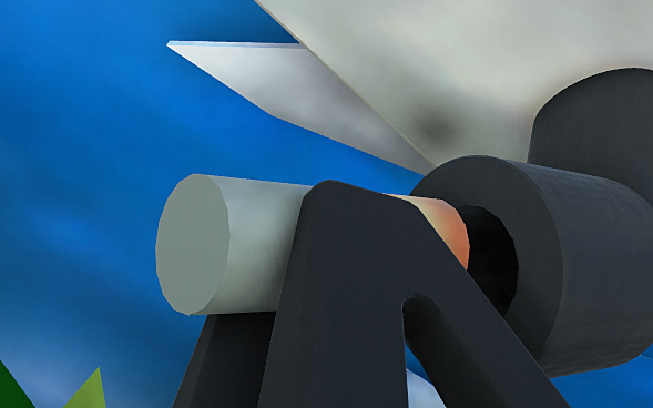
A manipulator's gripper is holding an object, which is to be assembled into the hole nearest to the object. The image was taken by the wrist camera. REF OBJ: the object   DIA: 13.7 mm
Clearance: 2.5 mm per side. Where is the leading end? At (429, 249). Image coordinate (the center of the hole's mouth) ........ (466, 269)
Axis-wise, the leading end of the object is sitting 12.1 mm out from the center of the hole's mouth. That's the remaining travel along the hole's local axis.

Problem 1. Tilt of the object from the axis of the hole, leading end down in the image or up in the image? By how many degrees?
0°

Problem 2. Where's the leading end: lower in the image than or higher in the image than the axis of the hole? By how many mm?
higher, 3 mm

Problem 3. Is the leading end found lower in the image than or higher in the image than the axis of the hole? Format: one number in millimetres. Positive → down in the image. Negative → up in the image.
-3

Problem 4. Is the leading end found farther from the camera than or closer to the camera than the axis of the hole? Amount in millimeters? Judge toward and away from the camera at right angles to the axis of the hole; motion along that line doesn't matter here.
closer, 4 mm

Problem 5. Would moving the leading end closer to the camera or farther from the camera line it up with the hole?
farther

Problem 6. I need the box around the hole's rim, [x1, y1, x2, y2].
[419, 205, 517, 334]

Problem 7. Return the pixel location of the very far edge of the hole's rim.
(418, 267)

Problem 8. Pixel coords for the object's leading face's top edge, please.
(430, 197)

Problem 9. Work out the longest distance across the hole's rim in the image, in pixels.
129 px

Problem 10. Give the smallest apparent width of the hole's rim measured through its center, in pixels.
98 px

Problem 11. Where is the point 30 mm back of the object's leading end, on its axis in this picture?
(237, 244)

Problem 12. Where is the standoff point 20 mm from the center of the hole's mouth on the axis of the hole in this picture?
(367, 267)

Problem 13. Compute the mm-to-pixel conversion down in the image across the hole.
6.8

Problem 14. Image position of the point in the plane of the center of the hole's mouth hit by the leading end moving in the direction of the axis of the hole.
(484, 251)

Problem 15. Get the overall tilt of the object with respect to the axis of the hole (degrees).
0°
